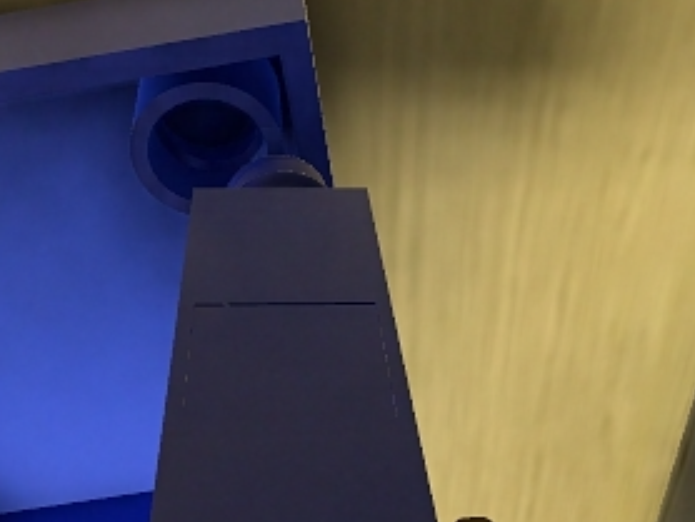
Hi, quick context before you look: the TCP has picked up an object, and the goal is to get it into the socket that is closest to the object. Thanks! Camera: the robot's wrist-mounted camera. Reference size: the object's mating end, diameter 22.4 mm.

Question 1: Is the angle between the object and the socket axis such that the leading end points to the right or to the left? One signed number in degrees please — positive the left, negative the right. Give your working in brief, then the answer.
Leading end at (277, 199)
50 mm back along its center line: (282, 342)
If it were straight, that would be at (288, 370)
The difference has a component of 6.2 px to the left
At about 6.34 px/mm, that's 6.2 / 6.34 = 1.0 mm
Its rear end leans asin(1.0 / 50) = 1° that way, so its leading end points to the right
Answer: -1
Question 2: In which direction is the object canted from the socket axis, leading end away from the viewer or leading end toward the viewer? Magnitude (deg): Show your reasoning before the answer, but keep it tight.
If it were straight, the object would be seen about 33° from end-on
It's seen about 26° from end-on
Its rear end leans 33 - 26 = 7° toward the viewer, so its leading end points away from the viewer
Answer: 7° away
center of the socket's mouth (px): (207, 152)
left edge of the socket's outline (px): (146, 152)
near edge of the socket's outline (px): (205, 98)
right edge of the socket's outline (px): (267, 153)
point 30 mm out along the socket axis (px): (203, 236)
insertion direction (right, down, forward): [-0.06, -0.64, 0.76]
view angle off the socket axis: 30°
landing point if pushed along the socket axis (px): (275, 165)
